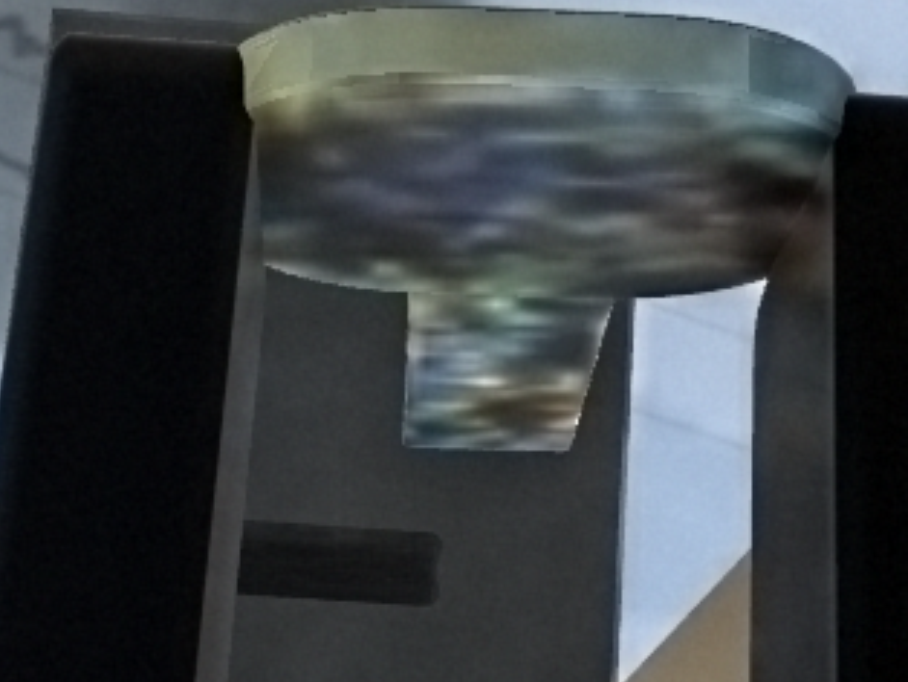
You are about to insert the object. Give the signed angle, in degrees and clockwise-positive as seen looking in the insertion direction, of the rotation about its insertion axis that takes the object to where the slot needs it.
+2°
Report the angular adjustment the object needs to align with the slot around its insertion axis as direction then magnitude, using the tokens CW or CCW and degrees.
CW 2
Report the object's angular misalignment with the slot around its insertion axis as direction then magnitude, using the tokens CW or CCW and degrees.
CCW 2
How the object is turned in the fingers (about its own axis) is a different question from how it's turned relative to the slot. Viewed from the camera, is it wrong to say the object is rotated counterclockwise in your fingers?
No
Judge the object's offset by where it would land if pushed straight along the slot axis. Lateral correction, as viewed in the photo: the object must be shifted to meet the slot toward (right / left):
Left
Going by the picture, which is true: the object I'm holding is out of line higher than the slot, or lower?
higher
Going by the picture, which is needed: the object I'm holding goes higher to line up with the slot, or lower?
lower
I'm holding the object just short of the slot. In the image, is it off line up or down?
up
